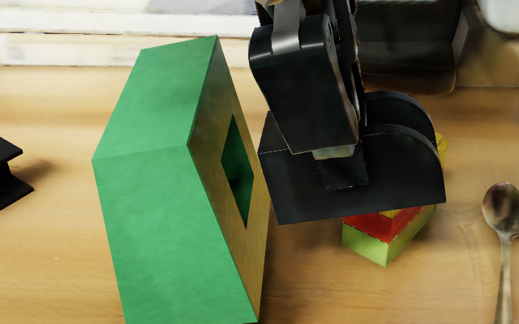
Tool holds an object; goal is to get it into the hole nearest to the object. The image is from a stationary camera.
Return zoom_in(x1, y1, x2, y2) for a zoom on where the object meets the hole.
zoom_in(100, 4, 420, 324)
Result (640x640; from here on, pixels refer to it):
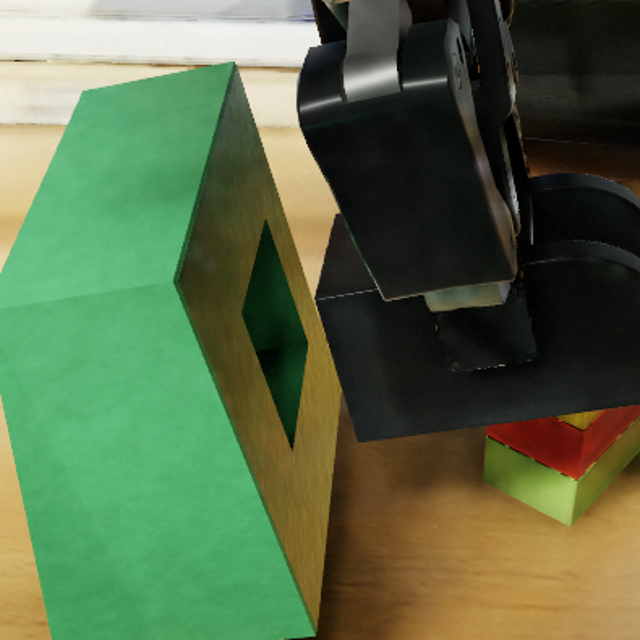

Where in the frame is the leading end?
[344, 322]

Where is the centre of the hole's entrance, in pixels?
[278, 330]

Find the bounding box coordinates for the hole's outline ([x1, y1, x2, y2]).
[241, 208, 308, 454]

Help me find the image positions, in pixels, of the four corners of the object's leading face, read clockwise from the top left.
[332, 204], [370, 341], [356, 445], [313, 300]

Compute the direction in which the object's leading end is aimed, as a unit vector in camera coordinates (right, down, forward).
[-0.96, 0.13, 0.23]

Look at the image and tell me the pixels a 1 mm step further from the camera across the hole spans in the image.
1.0

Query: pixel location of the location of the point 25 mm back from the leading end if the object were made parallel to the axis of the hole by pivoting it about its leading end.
[440, 308]

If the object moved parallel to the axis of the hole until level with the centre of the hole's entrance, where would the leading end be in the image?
[277, 332]

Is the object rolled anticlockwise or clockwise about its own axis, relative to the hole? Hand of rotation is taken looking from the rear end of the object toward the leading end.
Clockwise

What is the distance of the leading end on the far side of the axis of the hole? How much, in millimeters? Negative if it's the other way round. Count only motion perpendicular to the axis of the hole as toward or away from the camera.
-0.4

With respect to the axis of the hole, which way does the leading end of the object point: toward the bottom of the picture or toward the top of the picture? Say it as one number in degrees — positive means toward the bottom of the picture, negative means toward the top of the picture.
-1

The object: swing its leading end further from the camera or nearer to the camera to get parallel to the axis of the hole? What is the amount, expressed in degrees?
1 deg nearer

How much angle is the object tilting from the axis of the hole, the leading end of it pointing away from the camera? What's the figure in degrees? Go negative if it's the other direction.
1

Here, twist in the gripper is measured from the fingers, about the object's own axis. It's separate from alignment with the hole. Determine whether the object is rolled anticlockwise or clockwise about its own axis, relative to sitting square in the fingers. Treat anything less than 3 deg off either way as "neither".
Clockwise

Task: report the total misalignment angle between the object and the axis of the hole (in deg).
1
